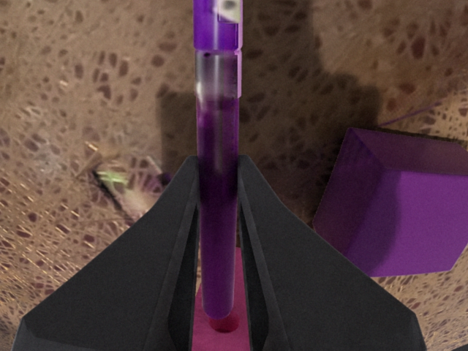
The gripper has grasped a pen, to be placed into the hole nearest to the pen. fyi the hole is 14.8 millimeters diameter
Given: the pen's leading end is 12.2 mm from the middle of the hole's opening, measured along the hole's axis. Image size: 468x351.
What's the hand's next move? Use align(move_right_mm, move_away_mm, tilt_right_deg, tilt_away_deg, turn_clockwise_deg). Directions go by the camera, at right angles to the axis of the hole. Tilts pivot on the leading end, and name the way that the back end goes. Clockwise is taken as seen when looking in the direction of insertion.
align(3.7, 3.1, 4, -2, 0)

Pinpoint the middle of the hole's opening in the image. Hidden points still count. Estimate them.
(224, 320)

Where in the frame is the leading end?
(217, 310)

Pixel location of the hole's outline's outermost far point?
(226, 308)

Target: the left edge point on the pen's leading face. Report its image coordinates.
(204, 308)

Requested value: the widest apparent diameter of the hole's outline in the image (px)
32 px

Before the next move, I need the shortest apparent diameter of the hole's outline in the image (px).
24 px

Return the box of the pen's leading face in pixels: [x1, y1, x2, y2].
[203, 300, 231, 320]

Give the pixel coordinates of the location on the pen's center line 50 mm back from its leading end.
(218, 223)

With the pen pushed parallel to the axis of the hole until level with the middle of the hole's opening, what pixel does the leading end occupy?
(215, 324)

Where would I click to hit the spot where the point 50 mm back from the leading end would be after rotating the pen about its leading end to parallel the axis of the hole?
(228, 227)
